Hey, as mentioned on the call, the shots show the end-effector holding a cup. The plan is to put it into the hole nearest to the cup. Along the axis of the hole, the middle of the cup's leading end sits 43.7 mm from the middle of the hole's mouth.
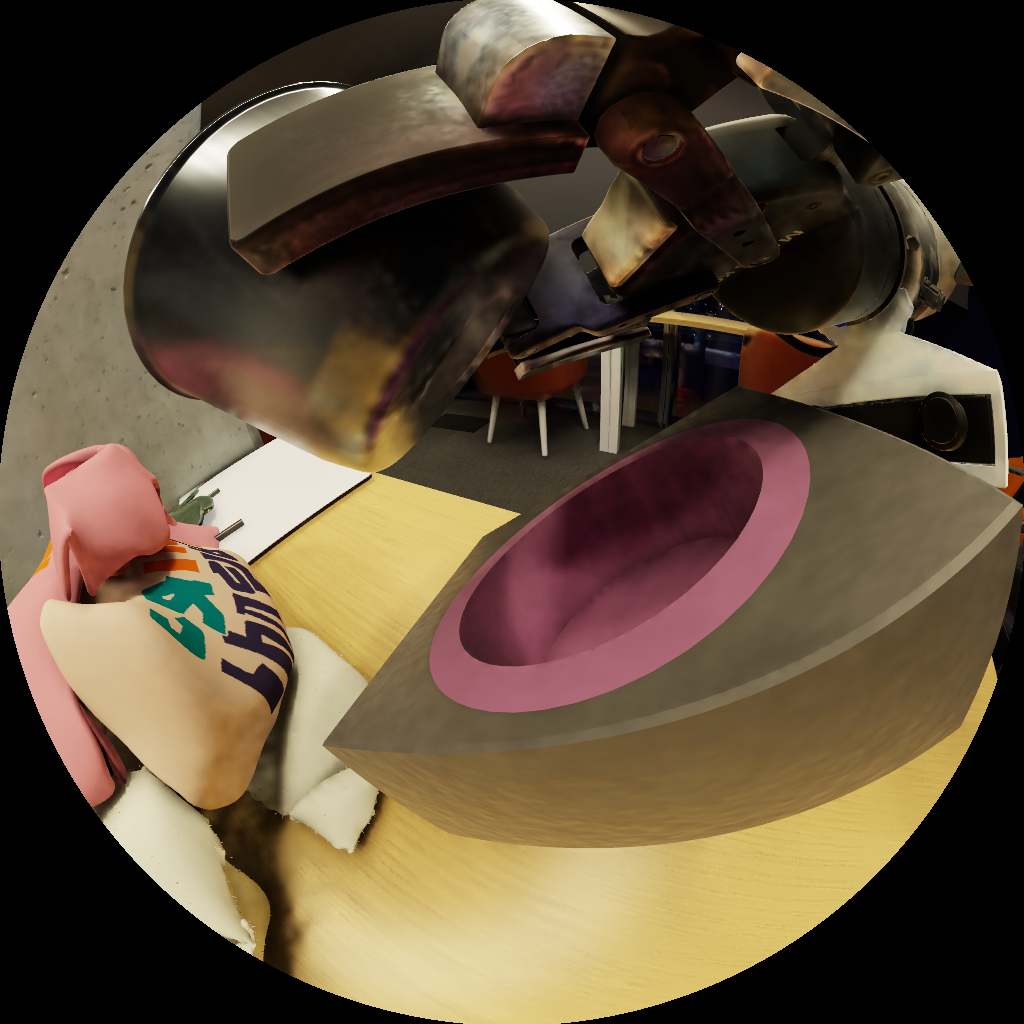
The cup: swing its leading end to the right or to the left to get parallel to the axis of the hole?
Left
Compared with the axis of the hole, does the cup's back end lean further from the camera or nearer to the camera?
Nearer
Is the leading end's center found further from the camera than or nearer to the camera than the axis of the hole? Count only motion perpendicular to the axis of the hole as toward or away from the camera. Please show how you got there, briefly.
Leading end at [464, 354], hole at [596, 529]
Gap along the axis ≈ 43.7 mm
Pushed straight in, it lands at [595, 538]
Its miss has a component of 6.4 px nearer to the camera
Scale that way ≈ 1.72 px/mm
Offset = 6.4 / 1.72 = 3.7 mm
Answer: Nearer
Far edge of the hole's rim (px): [573, 496]
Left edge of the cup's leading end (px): [384, 473]
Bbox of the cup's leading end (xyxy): [366, 225, 553, 477]
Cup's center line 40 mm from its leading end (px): [318, 265]
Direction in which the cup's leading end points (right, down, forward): [0.81, 0.56, 0.18]
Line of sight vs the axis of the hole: 70°
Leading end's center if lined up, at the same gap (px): [472, 354]
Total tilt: 18°
